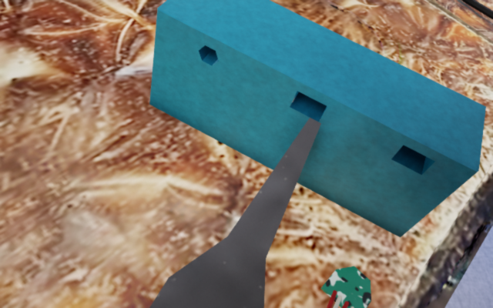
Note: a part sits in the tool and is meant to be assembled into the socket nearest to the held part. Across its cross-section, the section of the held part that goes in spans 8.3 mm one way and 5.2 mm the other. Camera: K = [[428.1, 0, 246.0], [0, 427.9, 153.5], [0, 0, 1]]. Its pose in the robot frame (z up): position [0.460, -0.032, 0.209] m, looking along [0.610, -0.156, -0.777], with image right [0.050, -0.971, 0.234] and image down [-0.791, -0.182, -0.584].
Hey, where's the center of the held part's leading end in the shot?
(313, 125)
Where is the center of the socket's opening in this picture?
(308, 106)
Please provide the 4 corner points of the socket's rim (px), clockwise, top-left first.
(297, 90), (327, 106), (318, 121), (289, 107)
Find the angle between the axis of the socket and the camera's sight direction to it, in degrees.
42
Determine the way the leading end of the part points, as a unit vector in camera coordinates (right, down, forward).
[0.45, -0.71, 0.55]
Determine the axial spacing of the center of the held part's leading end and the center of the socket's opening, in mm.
7
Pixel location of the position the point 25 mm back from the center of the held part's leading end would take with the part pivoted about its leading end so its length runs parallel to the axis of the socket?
(284, 180)
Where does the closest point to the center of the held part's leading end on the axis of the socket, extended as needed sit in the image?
(301, 119)
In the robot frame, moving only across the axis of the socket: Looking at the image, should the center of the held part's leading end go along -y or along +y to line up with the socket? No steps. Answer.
+y
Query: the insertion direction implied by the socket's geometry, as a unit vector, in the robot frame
[0.92, -0.38, 0.00]
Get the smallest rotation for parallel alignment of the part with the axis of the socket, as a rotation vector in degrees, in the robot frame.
[2, 5, 1]
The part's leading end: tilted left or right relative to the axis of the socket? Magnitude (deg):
1° right
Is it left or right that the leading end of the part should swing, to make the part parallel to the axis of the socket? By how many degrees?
1° left
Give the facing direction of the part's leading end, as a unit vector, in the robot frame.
[0.92, -0.39, 0.09]
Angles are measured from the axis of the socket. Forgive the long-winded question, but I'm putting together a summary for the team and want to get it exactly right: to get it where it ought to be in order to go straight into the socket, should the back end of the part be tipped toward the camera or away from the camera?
Toward
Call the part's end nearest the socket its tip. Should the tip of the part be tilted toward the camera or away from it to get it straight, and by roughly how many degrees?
Away from the camera, 5°
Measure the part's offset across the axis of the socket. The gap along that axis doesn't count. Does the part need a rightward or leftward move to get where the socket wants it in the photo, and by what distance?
Leftward, 4 mm
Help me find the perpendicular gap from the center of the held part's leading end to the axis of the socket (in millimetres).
4
